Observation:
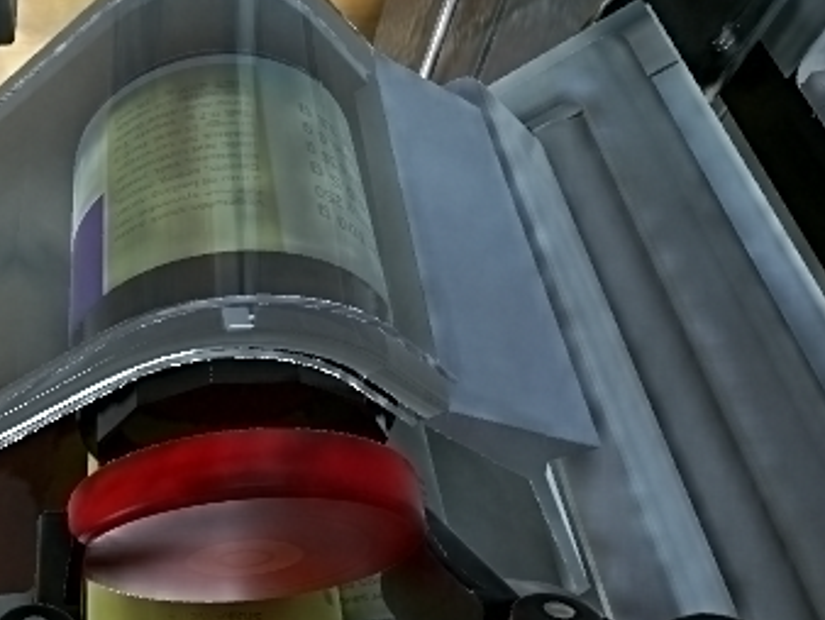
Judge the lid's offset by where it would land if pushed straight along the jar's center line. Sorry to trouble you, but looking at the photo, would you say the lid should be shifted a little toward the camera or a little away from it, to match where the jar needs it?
away
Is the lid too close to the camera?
Yes.
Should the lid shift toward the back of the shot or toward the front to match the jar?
Toward the back
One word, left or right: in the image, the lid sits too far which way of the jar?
left
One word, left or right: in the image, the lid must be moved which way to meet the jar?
right
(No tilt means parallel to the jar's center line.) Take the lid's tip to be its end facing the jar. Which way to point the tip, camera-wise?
Away from the camera.
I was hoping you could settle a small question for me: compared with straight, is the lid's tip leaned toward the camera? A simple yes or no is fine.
Yes
